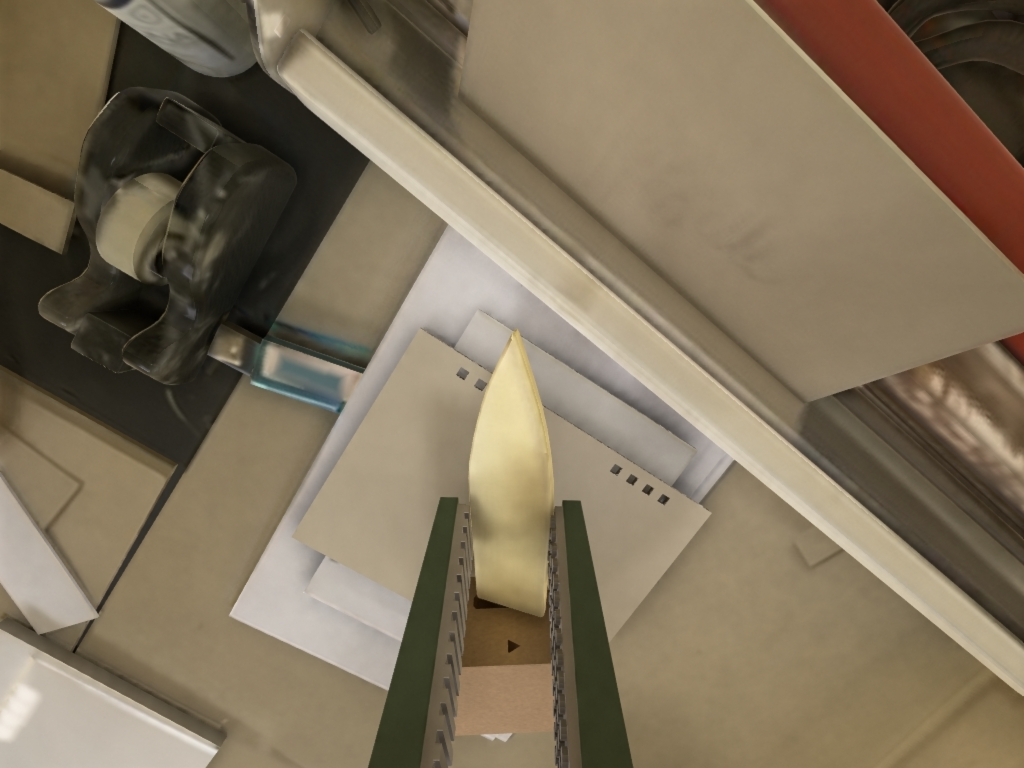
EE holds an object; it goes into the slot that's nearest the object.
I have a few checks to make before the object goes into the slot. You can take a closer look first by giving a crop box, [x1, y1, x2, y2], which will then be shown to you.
[400, 420, 660, 680]
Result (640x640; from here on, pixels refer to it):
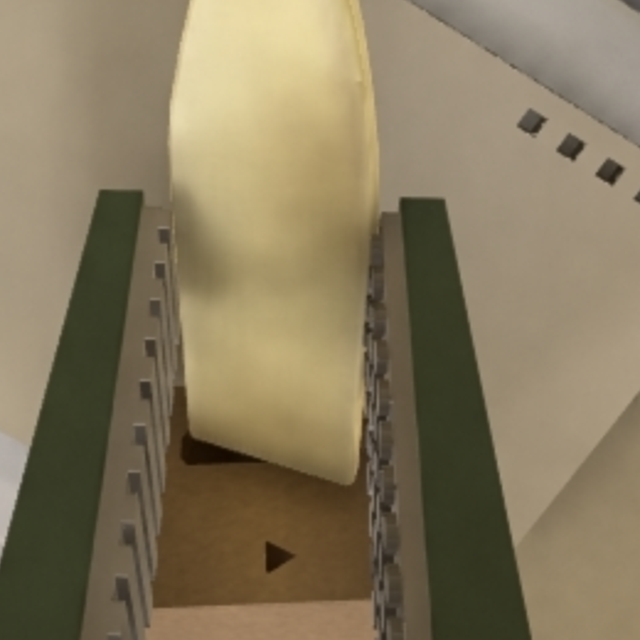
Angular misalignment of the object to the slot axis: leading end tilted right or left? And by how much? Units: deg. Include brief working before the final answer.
Leading end at [272, 452]
50 mm back along its center line: [273, 187]
If it were straight, that would be at [264, 167]
The difference has a component of 7.9 px right
At about 9.27 px/mm, that's 7.9 / 9.27 = 0.9 mm
Its rear end leans asin(0.9 / 50) = 1° that way, so its leading end points left
So: 1° left
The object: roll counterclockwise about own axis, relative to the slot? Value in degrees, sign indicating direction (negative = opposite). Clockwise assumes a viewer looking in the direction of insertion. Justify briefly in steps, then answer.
Across its leading end, its midline runs from [192, 428] to [355, 477]
Matched to the slot, that would run from [186, 455] to [358, 450]
So it's rolled about 20° clockwise
So: -20
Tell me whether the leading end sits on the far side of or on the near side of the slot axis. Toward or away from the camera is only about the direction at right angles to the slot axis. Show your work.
Leading end at [272, 452], slot at [272, 444]
Gap along the axis ≈ 0.6 mm
Pushed straight in, it lands at [272, 455]
Its miss has a component of 10.8 px to the near side
Scale that way ≈ 6.9 px/mm
Offset = 10.8 / 6.9 = 1.6 mm
So: Near side
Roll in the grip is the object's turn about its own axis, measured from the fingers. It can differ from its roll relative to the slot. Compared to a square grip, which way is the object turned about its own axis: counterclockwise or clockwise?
Clockwise
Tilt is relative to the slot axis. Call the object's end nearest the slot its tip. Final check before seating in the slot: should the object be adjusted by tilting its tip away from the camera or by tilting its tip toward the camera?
It should be adjusted by tilting its tip 4° toward the camera.
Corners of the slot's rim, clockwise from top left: [181, 431], [361, 424], [365, 458], [180, 465]
